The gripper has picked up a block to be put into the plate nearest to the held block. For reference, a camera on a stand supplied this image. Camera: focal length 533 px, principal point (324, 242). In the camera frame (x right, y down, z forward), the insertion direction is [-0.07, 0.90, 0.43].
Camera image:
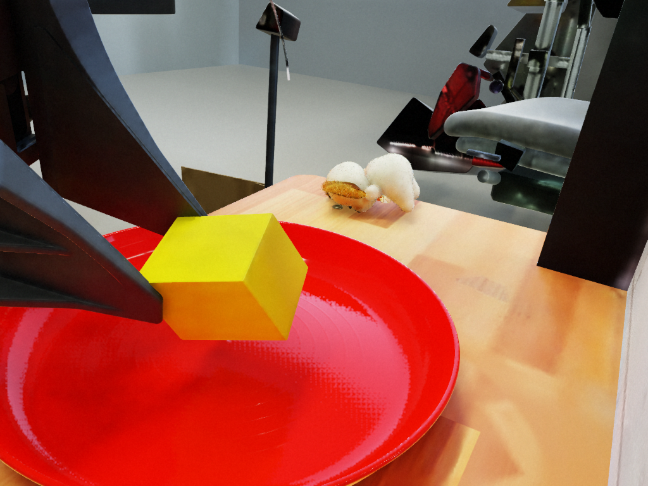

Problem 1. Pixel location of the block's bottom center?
(247, 301)

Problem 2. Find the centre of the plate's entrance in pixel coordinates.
(227, 308)

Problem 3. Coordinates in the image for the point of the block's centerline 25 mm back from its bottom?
(231, 247)

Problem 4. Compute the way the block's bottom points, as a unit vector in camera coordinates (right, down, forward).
[0.15, 0.82, 0.56]

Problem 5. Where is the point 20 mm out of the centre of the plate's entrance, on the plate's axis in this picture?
(227, 264)

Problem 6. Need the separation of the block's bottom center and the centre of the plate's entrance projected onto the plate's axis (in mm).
10.5 mm

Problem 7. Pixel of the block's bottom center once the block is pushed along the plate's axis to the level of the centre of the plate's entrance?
(247, 325)

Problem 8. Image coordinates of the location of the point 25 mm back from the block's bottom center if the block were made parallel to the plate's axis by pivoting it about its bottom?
(248, 241)

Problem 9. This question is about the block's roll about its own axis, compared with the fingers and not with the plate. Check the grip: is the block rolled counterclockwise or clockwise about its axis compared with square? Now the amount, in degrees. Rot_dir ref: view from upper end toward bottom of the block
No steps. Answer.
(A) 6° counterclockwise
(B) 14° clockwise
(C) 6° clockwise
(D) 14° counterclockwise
A

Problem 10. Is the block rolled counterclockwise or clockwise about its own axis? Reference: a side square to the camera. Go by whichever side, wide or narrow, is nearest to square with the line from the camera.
clockwise

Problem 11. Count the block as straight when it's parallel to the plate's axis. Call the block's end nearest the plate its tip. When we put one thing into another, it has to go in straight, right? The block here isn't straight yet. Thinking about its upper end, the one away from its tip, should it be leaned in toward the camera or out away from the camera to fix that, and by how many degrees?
Out away from the camera, 7 degrees.

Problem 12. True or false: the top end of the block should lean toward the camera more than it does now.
False

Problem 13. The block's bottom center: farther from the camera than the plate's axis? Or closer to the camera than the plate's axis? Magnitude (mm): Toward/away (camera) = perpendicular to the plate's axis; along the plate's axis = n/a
closer, 12.0 mm

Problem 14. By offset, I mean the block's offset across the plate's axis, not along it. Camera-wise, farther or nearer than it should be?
Nearer

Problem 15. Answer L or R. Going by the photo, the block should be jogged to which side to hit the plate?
L
